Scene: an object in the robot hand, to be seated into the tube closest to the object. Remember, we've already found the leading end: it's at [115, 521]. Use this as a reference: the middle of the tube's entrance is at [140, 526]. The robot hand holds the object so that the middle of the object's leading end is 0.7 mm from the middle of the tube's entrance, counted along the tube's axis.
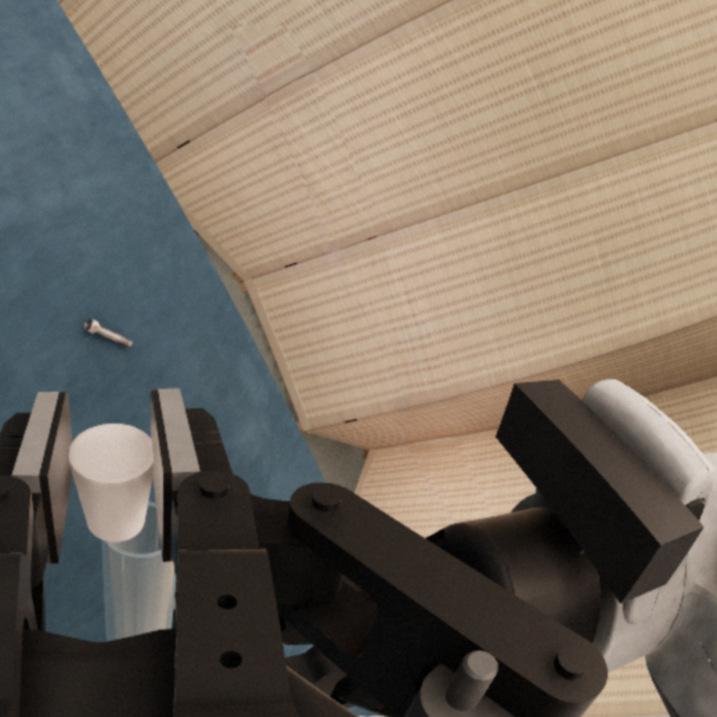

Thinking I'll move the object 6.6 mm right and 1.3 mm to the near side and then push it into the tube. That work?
Not yet. Tilt the object's back end 5° to the far side, pivoting on its leading end. Then make that move, and push it straight in.
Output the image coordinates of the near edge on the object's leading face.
[115, 543]
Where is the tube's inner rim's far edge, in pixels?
[140, 502]
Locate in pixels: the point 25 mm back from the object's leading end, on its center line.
[112, 454]
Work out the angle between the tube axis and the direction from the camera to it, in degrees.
44°
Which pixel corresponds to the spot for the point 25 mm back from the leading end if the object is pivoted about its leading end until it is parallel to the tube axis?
[114, 448]
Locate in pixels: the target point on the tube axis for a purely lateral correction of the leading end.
[140, 524]
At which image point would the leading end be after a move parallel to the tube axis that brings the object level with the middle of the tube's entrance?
[115, 523]
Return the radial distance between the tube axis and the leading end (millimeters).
6.7 mm
